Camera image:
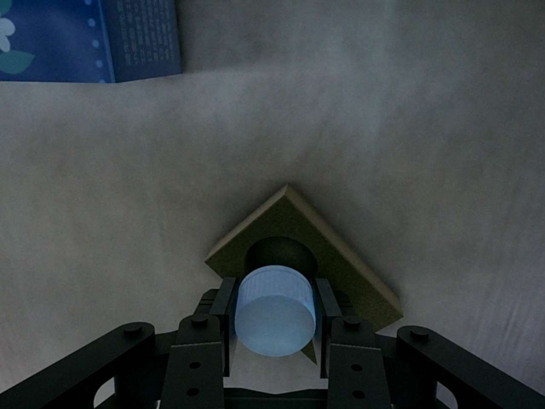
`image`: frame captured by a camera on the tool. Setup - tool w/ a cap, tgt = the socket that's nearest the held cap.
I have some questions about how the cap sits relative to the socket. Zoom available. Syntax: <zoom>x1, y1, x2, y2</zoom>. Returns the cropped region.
<zoom>190, 210, 340, 360</zoom>
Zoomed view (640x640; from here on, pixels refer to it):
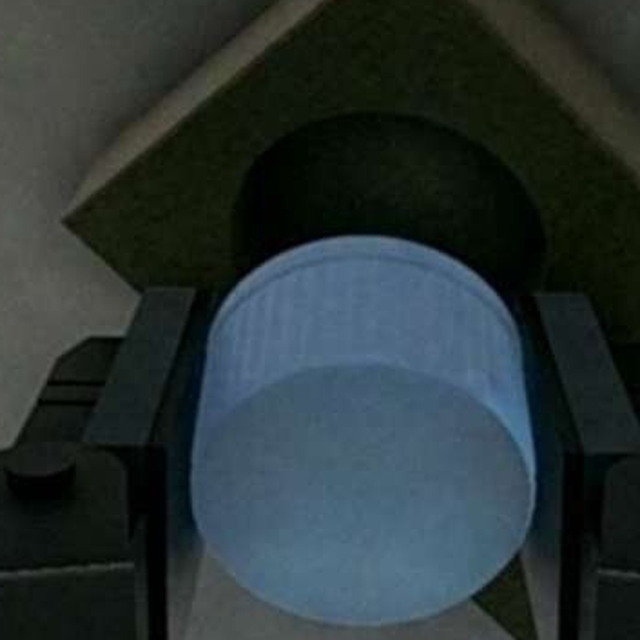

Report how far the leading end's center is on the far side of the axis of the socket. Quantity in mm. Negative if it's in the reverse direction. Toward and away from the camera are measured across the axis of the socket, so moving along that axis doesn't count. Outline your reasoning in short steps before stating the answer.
Leading end at (363, 368), socket at (385, 252)
Gap along the axis ≈ 12.1 mm
Pushed straight in, it lands at (381, 294)
Its miss has a component of 41.9 px away from the camera
Scale that way ≈ 8.07 px/mm
Offset = 41.9 / 8.07 = 5.2 mm
Answer: 5.2

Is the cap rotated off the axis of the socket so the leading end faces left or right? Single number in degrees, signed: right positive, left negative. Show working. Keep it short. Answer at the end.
Leading end at (363, 368)
10 mm back along its center line: (362, 439)
If it were straight, that would be at (347, 438)
The difference has a component of 15.6 px right
At about 11.09 px/mm, that's 15.6 / 11.09 = 1.4 mm
Its tail end leans asin(1.4 / 10) = 8° that way, so its leading end points left
Answer: -8
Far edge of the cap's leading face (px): (334, 490)
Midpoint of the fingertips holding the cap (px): (363, 411)
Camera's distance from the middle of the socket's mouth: 16.3 cm
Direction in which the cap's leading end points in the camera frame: [0.01, -0.41, 0.91]
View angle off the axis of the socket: 35°
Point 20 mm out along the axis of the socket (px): (354, 377)
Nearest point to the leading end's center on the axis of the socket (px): (367, 324)
